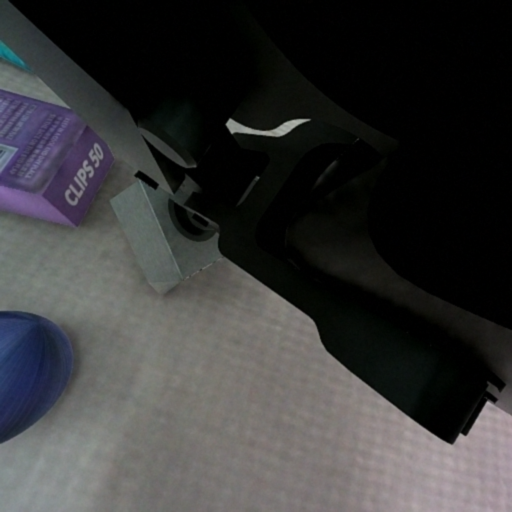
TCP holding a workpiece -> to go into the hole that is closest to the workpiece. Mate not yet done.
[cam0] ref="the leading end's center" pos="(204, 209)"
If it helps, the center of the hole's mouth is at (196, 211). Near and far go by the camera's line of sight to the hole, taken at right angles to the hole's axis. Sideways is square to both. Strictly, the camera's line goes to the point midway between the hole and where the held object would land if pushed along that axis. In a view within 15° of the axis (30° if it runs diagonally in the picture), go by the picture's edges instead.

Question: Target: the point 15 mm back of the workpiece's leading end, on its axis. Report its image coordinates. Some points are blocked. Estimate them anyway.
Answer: (221, 206)
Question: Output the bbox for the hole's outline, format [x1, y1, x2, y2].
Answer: [174, 187, 215, 235]
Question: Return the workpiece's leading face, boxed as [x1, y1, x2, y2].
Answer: [185, 188, 220, 230]
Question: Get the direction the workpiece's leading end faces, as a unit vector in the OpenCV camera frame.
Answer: [-0.70, -0.04, 0.71]
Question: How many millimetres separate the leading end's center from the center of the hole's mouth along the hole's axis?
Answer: 6.3 mm
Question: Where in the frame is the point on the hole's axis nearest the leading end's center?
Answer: (203, 208)
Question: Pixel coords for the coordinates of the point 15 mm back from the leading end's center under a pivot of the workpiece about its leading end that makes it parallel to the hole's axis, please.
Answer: (223, 202)
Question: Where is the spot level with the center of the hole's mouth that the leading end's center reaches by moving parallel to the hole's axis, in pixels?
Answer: (196, 211)
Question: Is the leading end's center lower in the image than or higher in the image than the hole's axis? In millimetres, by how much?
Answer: 0.3 mm lower
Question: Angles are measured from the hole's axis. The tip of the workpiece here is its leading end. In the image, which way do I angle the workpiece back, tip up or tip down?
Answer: Tip down
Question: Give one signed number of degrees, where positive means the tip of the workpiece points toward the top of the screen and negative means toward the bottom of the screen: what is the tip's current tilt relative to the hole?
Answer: 5
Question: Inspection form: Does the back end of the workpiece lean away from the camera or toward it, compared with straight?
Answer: The back end leans 7° toward the camera.
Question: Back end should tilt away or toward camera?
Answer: away
